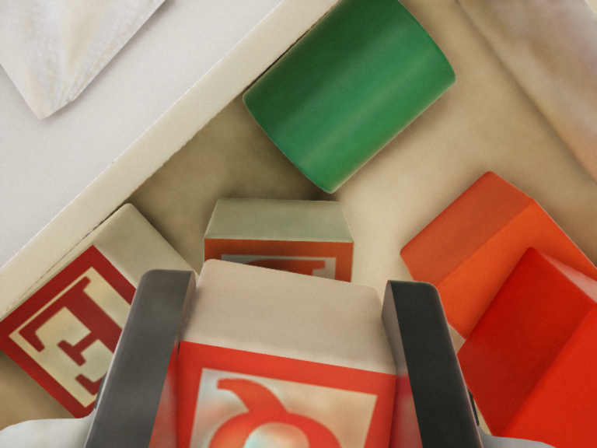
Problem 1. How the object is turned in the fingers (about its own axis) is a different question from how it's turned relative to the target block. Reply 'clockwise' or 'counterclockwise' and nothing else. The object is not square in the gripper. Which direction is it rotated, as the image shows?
clockwise
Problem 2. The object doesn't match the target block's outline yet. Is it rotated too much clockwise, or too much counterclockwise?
It's rotated too much clockwise.
